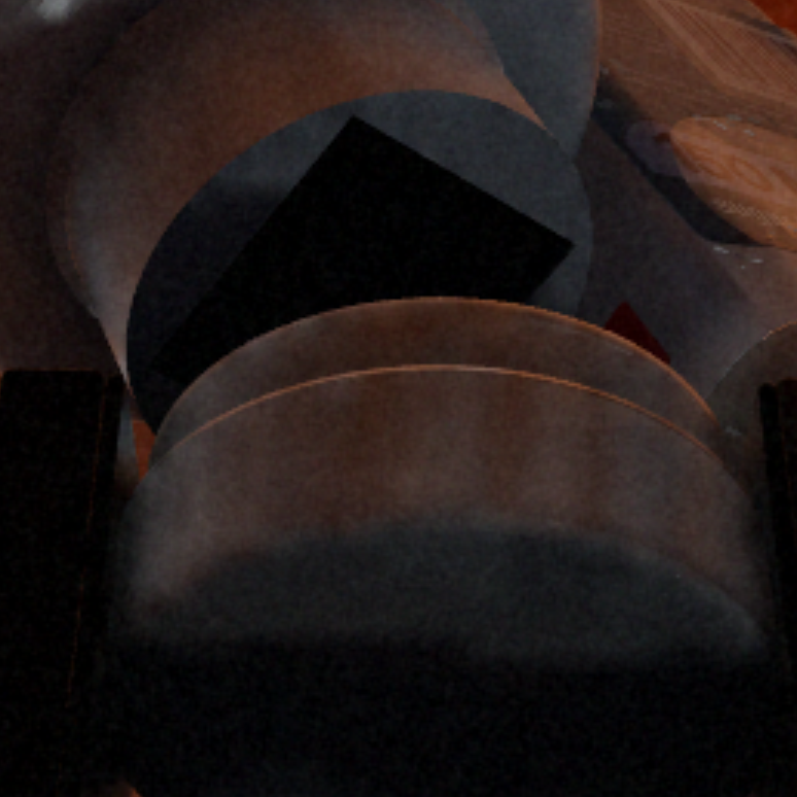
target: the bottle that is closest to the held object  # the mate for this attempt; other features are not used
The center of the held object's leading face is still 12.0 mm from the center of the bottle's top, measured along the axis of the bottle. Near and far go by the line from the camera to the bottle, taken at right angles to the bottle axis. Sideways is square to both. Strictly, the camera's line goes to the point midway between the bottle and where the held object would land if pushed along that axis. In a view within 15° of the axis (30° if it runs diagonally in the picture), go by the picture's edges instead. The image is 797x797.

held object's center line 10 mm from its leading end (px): [438, 634]
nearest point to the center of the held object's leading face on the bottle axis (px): [437, 424]
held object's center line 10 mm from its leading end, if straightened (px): [503, 613]
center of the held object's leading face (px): [438, 501]
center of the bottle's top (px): [366, 305]
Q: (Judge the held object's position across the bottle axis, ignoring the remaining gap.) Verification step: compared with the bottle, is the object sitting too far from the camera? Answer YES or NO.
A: YES
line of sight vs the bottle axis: 44 degrees
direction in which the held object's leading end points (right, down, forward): [0.04, -0.75, 0.66]
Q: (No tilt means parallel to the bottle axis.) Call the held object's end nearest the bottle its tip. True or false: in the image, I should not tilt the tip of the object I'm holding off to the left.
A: False
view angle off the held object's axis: 51 degrees
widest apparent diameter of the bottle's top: 501 px
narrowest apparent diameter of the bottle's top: 361 px
